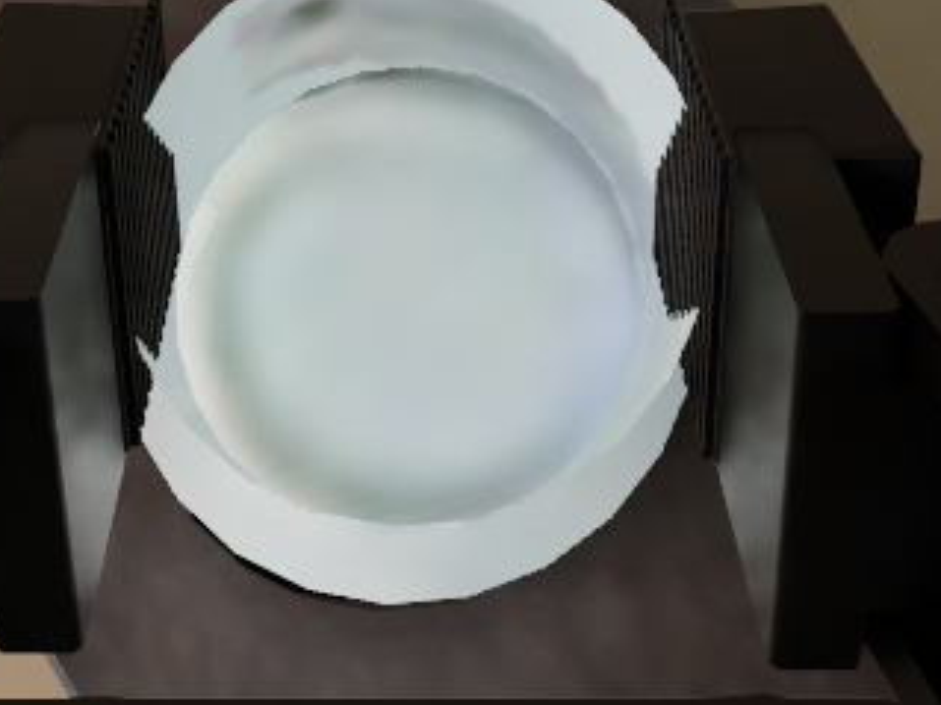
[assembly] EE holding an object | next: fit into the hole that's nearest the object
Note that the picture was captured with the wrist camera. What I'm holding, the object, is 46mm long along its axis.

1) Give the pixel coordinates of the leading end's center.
[402, 329]
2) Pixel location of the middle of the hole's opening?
[394, 334]
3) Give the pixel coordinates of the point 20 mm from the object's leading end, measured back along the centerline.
[403, 293]
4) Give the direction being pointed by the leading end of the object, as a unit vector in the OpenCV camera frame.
[0.04, 0.34, 0.94]
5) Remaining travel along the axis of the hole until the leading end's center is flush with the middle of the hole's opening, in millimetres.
Unclear when looking along the axis: probably 0 to 12 mm. A look from the side would help.
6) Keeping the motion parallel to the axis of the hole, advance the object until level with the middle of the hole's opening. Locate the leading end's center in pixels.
[398, 333]
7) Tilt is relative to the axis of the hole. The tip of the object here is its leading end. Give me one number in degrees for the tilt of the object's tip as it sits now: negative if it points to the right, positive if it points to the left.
-8°
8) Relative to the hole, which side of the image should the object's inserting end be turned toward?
Left
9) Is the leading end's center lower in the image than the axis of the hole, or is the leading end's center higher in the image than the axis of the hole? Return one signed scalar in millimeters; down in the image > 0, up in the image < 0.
0
